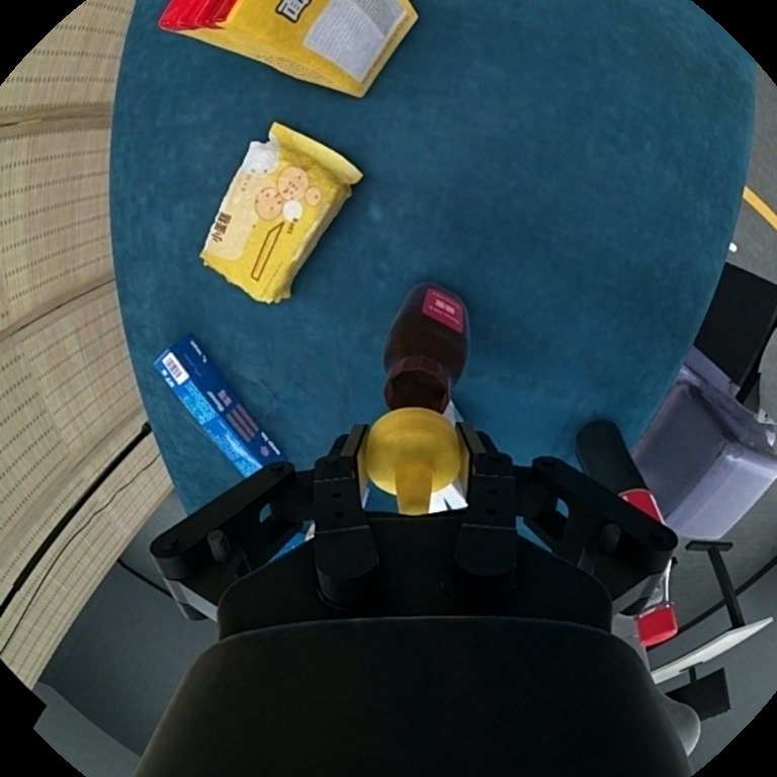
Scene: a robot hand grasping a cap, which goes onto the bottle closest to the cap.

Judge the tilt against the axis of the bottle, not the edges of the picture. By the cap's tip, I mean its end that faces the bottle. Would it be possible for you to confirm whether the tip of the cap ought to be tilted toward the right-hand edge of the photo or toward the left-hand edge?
It ought to be tilted toward the right-hand edge.

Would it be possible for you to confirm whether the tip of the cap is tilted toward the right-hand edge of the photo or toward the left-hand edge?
It is tilted toward the left-hand edge.

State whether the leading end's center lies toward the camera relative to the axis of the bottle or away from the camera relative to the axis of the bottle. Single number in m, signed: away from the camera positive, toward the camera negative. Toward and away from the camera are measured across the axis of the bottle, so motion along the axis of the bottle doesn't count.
0.004

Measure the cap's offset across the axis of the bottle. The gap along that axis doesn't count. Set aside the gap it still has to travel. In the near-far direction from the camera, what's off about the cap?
It's too far from the camera.

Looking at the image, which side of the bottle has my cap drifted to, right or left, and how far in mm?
Right, 3 mm

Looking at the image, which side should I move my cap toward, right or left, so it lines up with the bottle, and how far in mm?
Left, 3 mm

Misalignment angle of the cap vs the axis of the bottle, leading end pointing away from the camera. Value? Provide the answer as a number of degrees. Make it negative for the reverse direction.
0

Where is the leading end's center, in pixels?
[412, 442]

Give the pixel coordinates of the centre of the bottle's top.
[416, 396]

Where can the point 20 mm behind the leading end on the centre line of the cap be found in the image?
[413, 475]

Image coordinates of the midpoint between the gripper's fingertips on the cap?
[412, 446]

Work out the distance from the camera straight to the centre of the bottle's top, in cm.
17.8 cm

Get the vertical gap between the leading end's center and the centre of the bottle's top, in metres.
0.031

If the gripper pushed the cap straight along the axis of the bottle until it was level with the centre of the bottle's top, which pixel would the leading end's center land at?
[420, 404]

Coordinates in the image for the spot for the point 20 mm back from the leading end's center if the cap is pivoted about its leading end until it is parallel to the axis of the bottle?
[406, 474]
